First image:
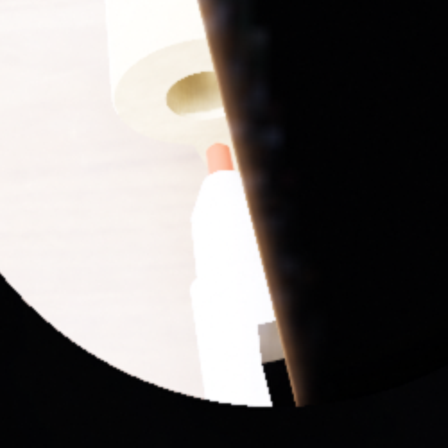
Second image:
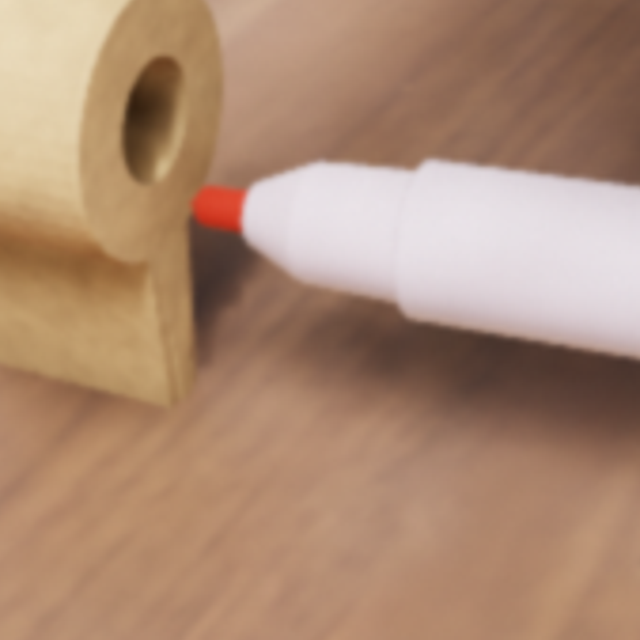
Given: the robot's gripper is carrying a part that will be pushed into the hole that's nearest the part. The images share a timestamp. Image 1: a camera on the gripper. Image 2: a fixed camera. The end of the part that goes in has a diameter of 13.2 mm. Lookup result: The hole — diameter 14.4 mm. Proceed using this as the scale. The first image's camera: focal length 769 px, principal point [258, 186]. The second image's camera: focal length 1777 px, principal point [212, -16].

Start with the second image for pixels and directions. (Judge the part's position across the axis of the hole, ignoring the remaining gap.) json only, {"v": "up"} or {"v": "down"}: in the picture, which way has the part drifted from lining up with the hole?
{"v": "down"}
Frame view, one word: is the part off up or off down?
down
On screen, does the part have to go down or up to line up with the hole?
Up
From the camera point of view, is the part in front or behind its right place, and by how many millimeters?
Behind, 5 mm
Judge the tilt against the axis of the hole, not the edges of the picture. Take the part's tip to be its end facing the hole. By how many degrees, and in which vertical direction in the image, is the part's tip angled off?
2° down
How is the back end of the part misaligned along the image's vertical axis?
Tilted up
